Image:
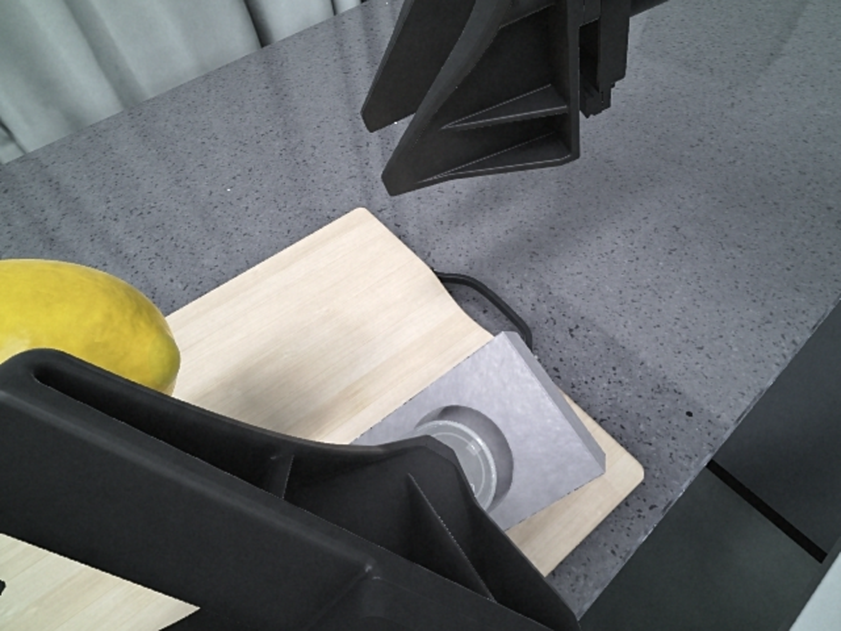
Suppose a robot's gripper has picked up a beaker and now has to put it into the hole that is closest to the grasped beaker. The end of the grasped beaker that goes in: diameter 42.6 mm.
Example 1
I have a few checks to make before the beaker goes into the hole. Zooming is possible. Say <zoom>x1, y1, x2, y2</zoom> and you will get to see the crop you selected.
<zoom>330, 350, 530, 550</zoom>
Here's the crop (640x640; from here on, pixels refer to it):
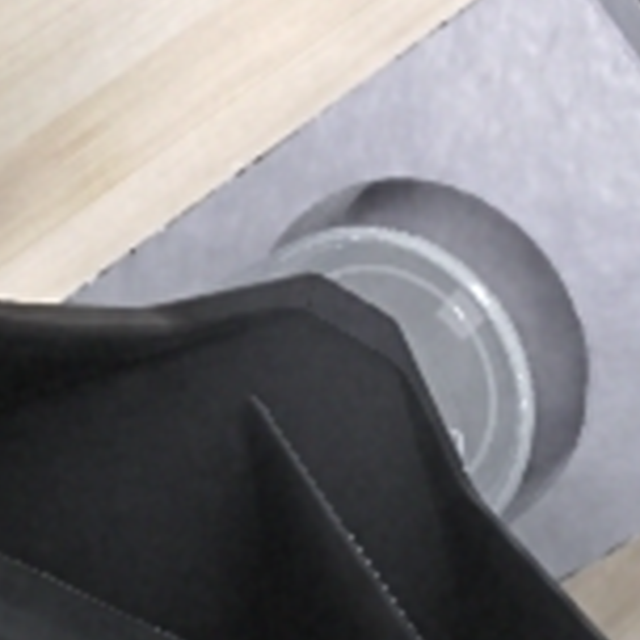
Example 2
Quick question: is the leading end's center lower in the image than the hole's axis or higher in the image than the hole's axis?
lower
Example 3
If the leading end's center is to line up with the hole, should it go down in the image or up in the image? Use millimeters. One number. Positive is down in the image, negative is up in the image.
-3
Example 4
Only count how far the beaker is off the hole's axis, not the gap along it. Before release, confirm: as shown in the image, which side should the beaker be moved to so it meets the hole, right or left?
Right
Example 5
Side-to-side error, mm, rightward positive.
-2 mm
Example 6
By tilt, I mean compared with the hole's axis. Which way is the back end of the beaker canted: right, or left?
It's canted left.
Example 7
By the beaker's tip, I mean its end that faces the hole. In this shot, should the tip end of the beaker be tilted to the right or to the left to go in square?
It should be tilted to the left.
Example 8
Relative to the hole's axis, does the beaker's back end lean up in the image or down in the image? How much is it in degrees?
down, 3°
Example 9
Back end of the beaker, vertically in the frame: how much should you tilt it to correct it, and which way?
3°, up
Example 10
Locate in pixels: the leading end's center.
(384, 382)
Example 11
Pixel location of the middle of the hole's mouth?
(409, 358)
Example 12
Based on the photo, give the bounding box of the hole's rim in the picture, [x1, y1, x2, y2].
[245, 179, 587, 541]
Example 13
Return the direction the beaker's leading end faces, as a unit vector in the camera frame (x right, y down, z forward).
[0.44, -0.01, 0.90]
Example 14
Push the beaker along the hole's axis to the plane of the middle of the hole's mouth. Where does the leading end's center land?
(392, 375)
